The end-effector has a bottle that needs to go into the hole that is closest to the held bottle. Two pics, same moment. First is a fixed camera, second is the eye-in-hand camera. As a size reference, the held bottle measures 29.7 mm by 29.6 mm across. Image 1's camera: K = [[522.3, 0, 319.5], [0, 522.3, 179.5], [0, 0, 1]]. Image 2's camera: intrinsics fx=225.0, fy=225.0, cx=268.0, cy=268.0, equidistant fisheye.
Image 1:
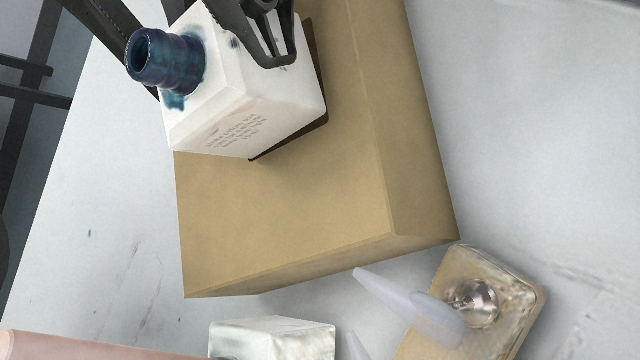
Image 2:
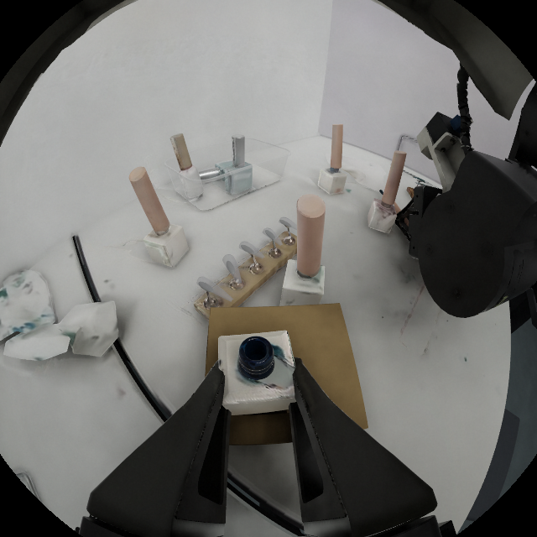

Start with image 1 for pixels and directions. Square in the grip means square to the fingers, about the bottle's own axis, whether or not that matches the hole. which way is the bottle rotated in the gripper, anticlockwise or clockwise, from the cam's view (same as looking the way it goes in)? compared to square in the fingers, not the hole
anticlockwise
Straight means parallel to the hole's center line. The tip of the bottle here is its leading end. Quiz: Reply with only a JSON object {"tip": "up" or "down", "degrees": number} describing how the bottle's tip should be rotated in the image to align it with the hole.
{"tip": "down", "degrees": 3}
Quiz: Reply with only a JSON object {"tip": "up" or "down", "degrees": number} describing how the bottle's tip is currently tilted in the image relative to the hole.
{"tip": "up", "degrees": 3}
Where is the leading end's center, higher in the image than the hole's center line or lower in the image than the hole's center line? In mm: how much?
Higher, 0.5 mm
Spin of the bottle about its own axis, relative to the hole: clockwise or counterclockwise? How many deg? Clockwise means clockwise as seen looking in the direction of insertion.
Counterclockwise, 4°
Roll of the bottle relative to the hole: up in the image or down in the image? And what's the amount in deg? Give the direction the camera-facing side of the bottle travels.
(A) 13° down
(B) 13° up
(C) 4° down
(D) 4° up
D
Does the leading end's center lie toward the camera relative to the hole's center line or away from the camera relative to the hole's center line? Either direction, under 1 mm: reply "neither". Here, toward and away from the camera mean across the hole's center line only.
neither
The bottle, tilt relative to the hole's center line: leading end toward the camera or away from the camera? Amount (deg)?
Away, 4°
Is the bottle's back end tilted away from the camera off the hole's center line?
No
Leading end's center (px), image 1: (275, 88)
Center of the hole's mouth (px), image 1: (278, 91)
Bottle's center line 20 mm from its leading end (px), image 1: (216, 73)
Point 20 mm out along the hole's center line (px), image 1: (219, 72)
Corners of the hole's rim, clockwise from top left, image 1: (236, 67), (310, 15), (329, 121), (248, 163)
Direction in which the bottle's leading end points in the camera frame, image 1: [0.64, 0.05, 0.77]
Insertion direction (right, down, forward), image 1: [0.67, 0.12, 0.73]
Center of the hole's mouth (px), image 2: (259, 384)
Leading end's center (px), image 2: (258, 384)
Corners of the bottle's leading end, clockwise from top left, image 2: (226, 360), (283, 355), (293, 408), (229, 415)
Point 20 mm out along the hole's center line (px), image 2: (259, 375)
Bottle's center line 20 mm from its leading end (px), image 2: (257, 371)
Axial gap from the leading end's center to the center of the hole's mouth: 1.6 mm
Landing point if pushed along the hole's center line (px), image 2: (258, 385)
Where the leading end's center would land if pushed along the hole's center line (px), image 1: (279, 90)
